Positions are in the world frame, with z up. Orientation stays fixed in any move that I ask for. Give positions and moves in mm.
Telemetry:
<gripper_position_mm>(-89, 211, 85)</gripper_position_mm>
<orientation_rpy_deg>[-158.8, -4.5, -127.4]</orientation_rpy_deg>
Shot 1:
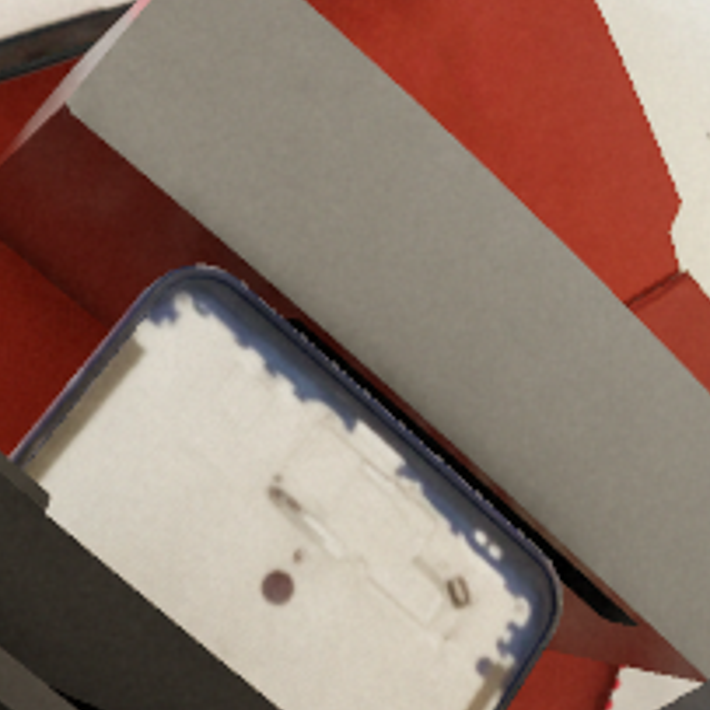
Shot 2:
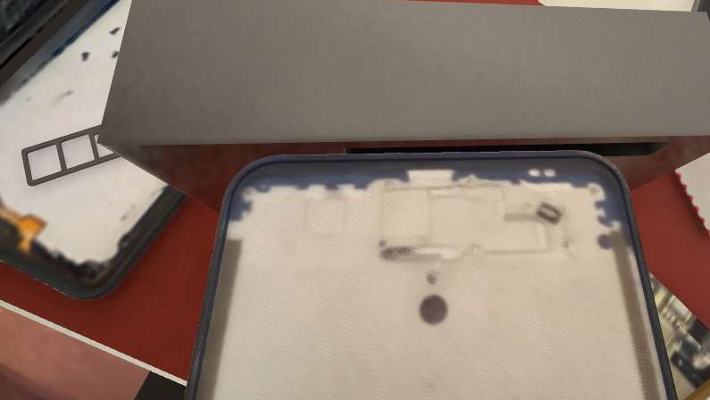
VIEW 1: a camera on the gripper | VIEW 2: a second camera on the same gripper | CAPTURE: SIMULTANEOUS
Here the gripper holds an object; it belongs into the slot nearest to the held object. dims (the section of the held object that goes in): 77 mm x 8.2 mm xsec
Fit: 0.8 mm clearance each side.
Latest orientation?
[-158.8, -4.5, -127.4]
